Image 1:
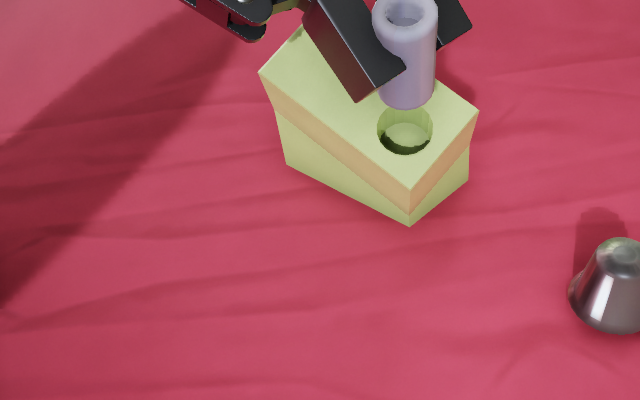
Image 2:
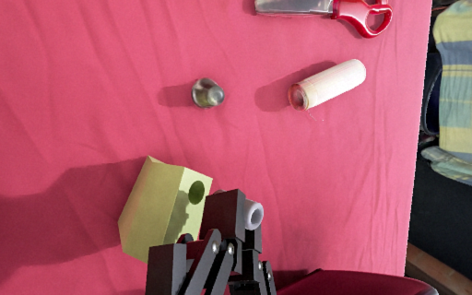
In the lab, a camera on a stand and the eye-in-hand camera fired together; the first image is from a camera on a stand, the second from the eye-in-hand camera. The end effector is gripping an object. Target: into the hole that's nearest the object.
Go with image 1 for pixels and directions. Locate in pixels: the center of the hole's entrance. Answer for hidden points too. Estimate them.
[404, 128]
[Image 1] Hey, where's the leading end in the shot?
[405, 88]
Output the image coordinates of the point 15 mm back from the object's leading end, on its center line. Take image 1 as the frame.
[404, 44]
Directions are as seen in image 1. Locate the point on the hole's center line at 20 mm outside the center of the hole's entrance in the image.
[405, 94]
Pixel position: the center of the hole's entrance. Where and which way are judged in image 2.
[196, 192]
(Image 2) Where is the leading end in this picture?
[217, 200]
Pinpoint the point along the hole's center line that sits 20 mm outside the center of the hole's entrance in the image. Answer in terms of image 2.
[226, 199]
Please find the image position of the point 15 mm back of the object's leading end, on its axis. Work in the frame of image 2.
[239, 210]
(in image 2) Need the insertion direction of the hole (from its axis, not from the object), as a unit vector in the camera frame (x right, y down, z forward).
[-0.84, -0.07, 0.53]
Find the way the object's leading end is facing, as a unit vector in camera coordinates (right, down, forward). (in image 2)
[-0.73, -0.14, 0.67]
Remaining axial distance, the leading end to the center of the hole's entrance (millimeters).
16.5 mm
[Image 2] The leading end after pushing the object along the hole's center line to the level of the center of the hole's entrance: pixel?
[193, 195]
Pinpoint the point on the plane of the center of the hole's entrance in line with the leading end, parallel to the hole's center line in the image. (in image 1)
[404, 116]
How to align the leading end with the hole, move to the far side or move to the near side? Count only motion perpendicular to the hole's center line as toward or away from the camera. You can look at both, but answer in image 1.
Near side
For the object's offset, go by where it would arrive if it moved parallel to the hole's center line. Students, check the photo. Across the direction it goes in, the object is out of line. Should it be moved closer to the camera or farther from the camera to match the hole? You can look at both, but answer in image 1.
Closer
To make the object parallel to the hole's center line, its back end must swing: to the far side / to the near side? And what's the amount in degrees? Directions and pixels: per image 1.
Near side, 11°
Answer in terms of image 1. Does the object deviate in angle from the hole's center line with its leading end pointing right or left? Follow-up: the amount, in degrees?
Right, 1°
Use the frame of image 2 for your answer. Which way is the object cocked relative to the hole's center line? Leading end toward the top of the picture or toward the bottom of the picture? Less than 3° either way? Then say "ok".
Up
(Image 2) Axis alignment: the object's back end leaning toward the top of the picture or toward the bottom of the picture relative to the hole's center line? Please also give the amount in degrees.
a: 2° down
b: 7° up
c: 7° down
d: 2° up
c
